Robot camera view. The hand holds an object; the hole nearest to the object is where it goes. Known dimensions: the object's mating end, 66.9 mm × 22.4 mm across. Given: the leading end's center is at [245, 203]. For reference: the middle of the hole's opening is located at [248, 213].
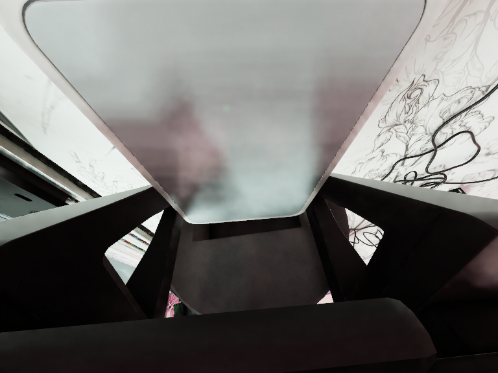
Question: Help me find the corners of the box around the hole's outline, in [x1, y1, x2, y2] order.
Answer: [192, 187, 310, 242]

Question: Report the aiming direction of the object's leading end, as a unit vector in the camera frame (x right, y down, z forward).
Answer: [0.01, 0.48, 0.88]

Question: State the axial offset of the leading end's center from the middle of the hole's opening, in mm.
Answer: 8 mm

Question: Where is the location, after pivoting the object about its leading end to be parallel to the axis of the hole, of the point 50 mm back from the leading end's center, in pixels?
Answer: [224, 141]

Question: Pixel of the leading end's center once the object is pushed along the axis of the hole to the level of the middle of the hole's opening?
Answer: [246, 209]

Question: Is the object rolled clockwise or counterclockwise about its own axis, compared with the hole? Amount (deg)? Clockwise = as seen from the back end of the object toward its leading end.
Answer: 0 deg

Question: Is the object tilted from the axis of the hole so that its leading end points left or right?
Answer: Left

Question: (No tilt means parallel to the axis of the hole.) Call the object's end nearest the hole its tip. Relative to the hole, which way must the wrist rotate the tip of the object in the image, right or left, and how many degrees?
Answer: Right, 6 degrees

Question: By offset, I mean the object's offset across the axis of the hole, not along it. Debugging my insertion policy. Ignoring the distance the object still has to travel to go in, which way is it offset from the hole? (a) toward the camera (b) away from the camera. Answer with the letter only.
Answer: b

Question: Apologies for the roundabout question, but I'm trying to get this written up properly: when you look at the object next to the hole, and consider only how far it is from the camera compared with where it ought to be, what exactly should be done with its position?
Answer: Move it closer to the camera

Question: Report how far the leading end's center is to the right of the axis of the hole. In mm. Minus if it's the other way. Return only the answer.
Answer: 0

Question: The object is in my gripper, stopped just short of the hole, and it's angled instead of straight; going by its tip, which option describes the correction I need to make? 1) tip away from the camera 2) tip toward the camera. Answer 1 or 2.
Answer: 2

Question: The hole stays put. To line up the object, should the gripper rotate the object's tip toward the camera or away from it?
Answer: Rotate the tip 9° toward the camera.
